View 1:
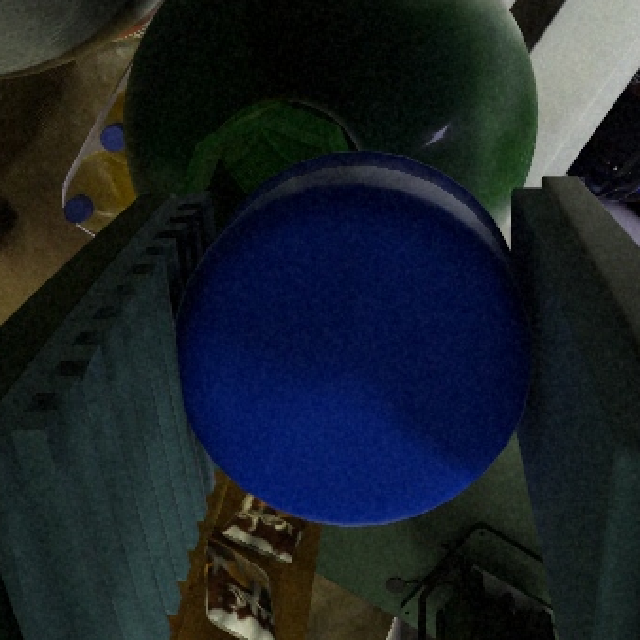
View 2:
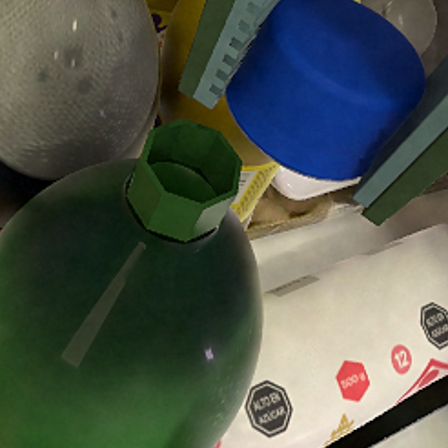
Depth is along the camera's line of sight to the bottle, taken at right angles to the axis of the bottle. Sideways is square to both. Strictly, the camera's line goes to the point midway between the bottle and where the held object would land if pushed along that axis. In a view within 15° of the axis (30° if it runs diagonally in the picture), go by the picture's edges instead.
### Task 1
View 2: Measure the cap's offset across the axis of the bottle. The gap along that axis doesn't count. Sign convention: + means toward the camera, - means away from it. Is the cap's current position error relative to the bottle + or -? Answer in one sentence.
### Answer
The error is +.
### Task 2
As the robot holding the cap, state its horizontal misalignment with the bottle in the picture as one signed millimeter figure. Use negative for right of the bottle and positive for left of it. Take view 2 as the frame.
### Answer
-15 mm
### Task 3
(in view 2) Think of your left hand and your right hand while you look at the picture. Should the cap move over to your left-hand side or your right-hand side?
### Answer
It should move over to the left-hand side.
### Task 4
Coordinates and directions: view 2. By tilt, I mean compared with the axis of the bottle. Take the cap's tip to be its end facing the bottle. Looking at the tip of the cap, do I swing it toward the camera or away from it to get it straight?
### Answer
Away
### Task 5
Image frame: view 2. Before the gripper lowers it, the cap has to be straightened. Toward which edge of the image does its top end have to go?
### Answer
Left
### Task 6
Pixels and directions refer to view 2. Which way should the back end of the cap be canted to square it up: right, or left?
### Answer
It should be canted left.
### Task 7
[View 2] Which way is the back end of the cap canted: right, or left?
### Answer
It's canted right.
